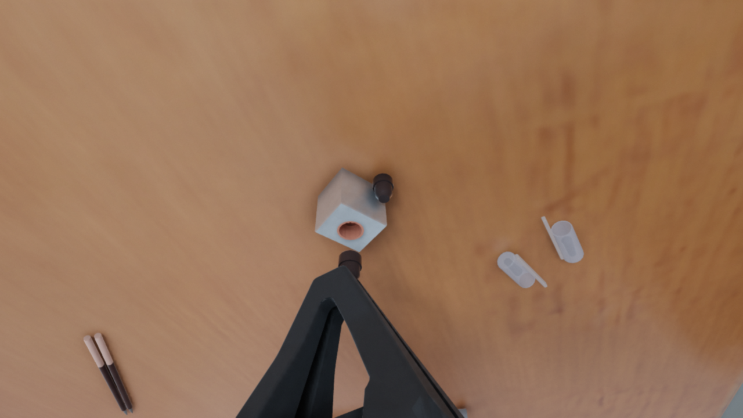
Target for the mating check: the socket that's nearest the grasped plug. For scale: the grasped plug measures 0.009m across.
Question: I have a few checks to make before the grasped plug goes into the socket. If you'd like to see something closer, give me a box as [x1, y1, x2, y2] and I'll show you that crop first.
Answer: [300, 170, 400, 270]
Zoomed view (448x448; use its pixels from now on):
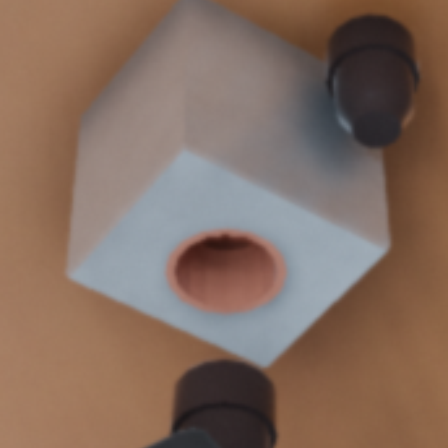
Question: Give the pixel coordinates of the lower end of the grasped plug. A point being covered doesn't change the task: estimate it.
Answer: (224, 386)
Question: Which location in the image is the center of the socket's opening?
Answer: (226, 272)
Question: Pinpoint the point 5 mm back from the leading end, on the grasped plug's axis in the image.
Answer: (223, 431)
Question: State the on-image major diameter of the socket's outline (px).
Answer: 102 px
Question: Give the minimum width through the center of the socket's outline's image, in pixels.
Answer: 71 px
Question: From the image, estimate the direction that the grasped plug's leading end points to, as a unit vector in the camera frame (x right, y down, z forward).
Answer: [-0.02, -0.69, 0.73]
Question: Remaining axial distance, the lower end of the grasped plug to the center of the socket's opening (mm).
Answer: 16.5 mm
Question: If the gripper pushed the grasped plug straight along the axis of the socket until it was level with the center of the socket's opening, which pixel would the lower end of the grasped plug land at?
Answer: (225, 253)
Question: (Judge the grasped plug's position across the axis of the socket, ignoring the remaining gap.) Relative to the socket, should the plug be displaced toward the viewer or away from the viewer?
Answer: Away from the viewer
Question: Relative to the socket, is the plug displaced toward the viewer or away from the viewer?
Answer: Toward the viewer
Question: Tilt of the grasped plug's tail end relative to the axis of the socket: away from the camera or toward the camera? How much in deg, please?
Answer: Away, 0.8°
